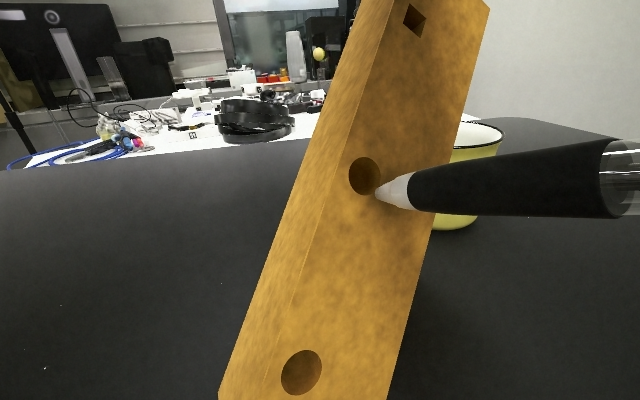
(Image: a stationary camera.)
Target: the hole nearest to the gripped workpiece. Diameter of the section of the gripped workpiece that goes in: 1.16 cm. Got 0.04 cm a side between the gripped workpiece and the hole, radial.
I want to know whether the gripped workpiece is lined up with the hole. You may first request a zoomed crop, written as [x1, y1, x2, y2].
[320, 60, 530, 270]
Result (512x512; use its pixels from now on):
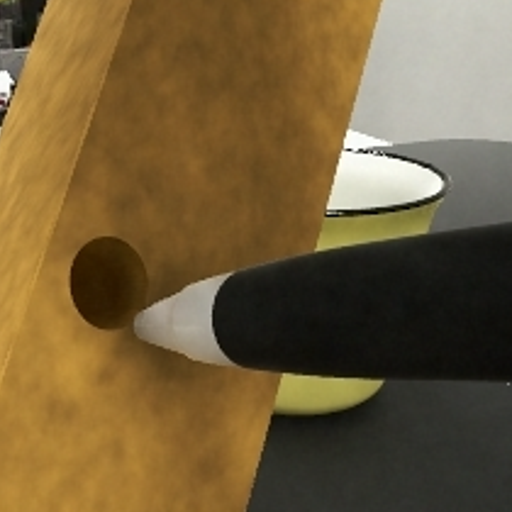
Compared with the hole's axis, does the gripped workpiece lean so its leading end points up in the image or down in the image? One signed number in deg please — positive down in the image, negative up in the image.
1
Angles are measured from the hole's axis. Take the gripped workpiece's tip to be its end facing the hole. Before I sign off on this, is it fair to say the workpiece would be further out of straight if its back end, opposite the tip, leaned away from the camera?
No
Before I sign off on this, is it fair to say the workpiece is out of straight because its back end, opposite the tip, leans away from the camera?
No
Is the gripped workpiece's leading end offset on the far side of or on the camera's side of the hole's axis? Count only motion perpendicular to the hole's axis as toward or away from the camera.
far side
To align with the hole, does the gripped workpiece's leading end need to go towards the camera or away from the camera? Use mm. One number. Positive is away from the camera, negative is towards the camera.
-4.3
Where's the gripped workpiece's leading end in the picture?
[144, 325]
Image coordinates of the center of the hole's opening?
[109, 283]
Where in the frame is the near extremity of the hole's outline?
[69, 287]
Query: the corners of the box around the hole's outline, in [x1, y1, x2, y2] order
[69, 236, 148, 330]
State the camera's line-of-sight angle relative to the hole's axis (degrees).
35
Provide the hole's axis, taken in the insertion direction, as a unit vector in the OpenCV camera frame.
[-0.42, 0.01, 0.91]
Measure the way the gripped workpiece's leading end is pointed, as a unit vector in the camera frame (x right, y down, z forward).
[-0.39, 0.02, 0.92]
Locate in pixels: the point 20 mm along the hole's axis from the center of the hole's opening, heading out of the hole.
[223, 265]
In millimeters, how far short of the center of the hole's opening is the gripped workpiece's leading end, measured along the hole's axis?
0.8 mm
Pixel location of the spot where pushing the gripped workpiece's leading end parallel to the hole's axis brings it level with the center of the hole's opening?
[140, 325]
